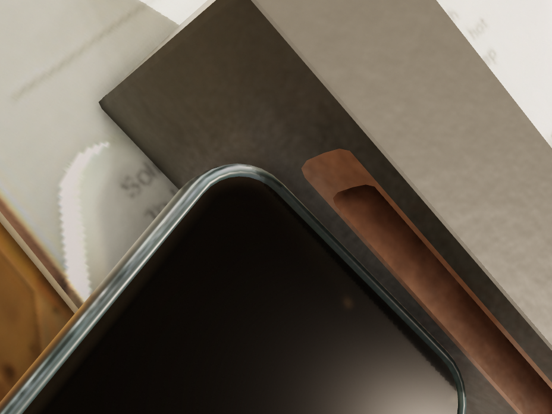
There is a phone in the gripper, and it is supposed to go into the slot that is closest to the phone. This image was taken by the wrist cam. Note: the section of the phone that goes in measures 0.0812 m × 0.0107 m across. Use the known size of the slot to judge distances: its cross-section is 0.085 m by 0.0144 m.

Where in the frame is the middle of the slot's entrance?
(475, 333)
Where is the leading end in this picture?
(357, 269)
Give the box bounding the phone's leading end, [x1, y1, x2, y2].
[252, 164, 458, 364]
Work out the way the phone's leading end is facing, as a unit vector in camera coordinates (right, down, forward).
[0.57, -0.72, 0.41]
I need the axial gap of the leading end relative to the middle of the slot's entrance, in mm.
3
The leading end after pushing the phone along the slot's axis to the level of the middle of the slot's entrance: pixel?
(364, 259)
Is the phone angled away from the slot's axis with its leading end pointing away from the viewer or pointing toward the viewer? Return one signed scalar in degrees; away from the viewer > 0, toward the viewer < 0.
-4
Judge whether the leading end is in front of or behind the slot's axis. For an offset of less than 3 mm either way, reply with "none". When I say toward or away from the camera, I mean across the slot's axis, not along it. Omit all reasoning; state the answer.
none
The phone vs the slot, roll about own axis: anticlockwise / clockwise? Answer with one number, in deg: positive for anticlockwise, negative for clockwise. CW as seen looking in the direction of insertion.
0
